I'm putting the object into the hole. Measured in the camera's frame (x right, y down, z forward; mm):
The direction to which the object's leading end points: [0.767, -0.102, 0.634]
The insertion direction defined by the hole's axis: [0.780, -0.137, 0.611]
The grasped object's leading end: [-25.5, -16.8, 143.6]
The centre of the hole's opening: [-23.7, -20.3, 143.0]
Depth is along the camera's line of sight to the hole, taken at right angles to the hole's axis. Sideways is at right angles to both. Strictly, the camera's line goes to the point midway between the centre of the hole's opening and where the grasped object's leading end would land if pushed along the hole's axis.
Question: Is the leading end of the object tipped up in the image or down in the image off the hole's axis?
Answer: down

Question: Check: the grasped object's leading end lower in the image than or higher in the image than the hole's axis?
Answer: lower

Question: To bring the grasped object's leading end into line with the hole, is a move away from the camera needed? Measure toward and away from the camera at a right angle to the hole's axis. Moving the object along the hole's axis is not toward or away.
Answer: no

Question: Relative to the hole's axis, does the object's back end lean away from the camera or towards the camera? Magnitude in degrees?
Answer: towards, 1°
